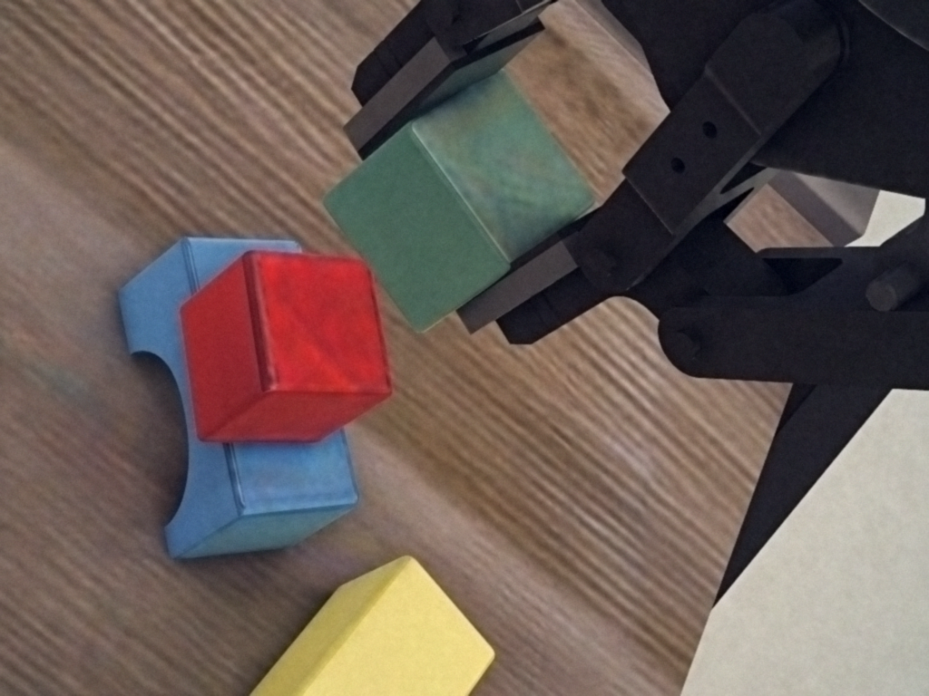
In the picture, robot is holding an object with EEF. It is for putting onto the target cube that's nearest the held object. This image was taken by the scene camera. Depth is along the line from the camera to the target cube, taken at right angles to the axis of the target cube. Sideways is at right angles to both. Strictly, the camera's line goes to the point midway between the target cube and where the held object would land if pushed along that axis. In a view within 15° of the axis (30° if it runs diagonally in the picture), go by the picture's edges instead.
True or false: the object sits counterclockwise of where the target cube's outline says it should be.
True.

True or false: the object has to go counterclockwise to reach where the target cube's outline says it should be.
False.

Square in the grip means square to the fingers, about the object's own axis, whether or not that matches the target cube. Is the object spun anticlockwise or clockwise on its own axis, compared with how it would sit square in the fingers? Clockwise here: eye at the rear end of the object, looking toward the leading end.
anticlockwise

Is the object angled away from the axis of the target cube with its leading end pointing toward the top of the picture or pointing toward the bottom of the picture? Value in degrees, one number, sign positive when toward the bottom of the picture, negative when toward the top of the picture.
+0.9

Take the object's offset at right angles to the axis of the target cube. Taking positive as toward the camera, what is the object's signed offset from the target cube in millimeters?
-7.0 mm

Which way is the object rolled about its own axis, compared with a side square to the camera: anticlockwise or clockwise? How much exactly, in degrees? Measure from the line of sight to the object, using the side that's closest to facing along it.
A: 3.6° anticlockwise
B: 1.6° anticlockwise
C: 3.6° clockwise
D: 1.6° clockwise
D

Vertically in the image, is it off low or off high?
High

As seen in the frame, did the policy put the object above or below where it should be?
Above

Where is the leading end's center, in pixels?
(413, 235)

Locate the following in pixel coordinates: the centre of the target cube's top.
(325, 320)

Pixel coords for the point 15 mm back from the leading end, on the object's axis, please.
(460, 199)

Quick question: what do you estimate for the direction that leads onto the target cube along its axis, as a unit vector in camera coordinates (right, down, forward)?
[-0.58, 0.36, 0.73]

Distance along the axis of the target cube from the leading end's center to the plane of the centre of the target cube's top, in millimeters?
26.5 mm

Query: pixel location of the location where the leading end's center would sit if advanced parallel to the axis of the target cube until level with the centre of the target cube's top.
(337, 290)
